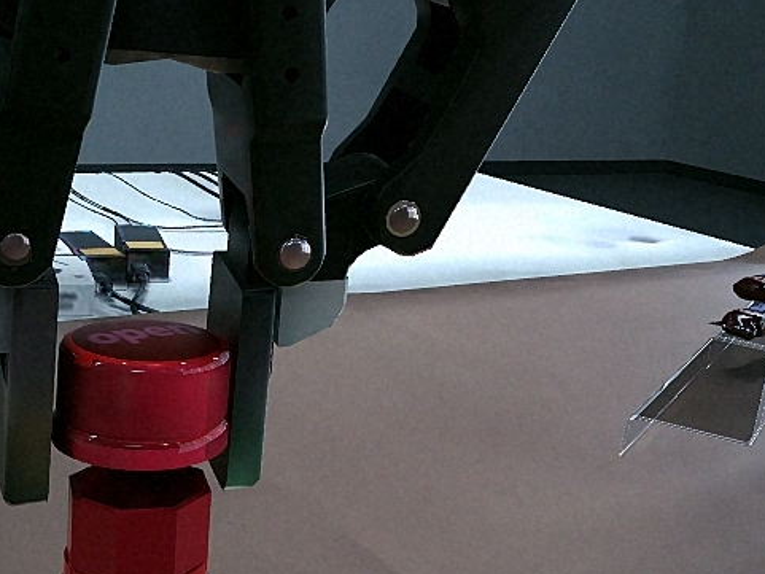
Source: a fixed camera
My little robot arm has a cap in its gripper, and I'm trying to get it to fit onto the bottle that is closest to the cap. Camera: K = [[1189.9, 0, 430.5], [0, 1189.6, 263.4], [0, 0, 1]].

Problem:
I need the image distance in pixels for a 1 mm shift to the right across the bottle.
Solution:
6.1
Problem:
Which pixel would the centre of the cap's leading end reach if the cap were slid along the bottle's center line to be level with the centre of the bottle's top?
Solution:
[139, 475]
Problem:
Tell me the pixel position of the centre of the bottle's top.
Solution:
[139, 483]
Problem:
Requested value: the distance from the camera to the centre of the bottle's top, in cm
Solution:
20.9 cm
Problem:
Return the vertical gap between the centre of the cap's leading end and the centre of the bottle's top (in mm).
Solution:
7.1 mm
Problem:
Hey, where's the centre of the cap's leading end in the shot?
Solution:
[140, 436]
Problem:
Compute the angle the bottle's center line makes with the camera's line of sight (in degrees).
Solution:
66°
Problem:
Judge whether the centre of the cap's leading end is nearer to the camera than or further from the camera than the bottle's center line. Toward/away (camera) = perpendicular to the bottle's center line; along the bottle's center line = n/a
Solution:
further
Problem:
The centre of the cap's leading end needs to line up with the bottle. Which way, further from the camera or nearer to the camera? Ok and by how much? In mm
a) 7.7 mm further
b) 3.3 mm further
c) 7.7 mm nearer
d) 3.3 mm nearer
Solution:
d
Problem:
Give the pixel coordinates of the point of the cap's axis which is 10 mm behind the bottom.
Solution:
[144, 380]
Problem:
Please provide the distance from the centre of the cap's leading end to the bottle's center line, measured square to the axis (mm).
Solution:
3.3 mm
